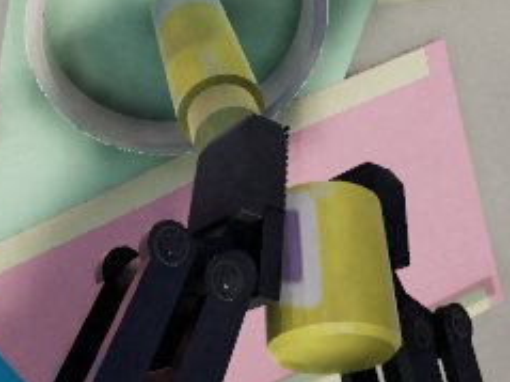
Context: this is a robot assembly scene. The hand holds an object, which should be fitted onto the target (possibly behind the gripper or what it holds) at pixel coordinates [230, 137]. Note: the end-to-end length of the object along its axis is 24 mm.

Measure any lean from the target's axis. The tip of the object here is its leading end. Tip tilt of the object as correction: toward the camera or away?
As correction, the tip should be tilted 15° away from the camera.
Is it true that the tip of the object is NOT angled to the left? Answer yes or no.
yes
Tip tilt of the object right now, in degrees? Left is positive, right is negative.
-17°
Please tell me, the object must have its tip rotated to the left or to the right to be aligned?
To the left.
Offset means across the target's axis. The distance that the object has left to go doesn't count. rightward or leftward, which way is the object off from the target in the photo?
rightward
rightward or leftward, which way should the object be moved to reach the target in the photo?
leftward
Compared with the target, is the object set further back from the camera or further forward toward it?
Further forward
